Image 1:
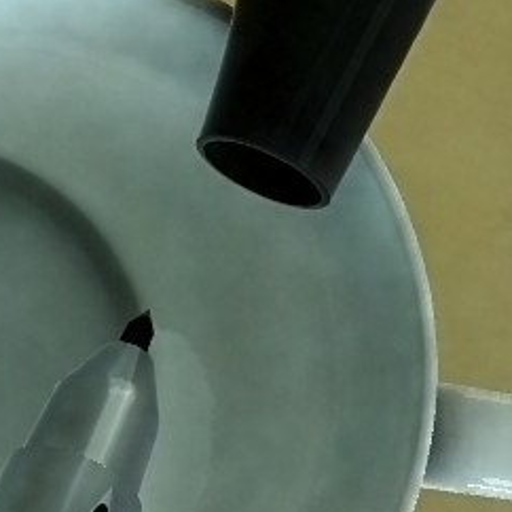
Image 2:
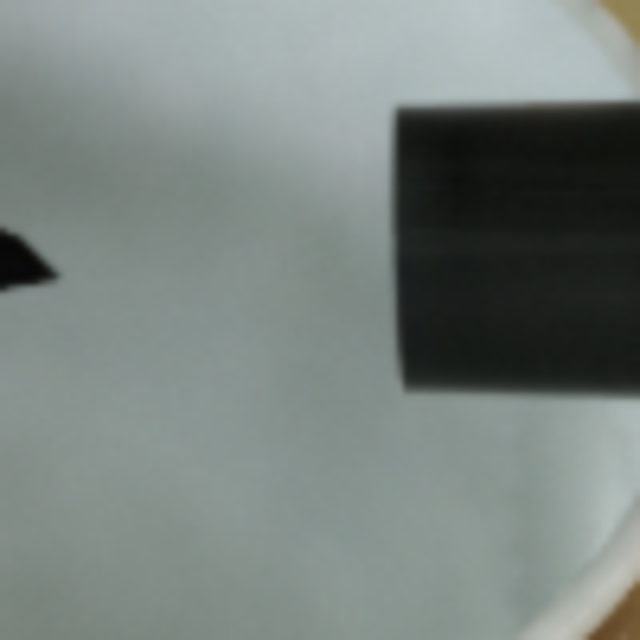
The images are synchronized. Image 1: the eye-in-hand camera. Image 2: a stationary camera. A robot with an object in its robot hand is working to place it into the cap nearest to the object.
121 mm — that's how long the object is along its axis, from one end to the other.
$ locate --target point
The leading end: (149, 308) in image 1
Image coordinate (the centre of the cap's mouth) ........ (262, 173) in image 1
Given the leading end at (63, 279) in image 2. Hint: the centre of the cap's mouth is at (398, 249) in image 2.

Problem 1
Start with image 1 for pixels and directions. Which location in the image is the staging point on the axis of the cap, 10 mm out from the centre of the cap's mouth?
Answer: (222, 253)
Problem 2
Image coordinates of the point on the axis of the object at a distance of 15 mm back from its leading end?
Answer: (103, 417)
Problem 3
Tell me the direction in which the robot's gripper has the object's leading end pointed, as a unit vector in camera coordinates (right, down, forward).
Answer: [0.35, -0.82, 0.46]
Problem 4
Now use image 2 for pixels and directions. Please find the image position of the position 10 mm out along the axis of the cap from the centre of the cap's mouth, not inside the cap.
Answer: (212, 253)
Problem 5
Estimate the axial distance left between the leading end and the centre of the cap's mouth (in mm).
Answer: 18.4
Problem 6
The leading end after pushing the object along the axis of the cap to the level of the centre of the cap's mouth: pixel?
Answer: (401, 273)
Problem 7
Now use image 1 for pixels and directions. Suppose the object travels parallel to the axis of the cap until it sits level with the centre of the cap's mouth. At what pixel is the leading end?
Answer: (221, 164)
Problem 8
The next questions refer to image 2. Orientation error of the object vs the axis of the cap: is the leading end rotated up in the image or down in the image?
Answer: down
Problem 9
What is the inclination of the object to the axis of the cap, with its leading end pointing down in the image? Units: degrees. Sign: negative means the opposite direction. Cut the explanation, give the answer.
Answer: 18
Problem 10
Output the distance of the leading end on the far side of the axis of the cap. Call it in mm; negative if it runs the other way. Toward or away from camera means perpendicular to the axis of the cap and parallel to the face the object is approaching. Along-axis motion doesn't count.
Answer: 5.5
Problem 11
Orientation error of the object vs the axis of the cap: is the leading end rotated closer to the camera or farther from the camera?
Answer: farther
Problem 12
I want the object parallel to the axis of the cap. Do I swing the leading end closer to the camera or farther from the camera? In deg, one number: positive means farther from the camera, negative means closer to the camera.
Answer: -12
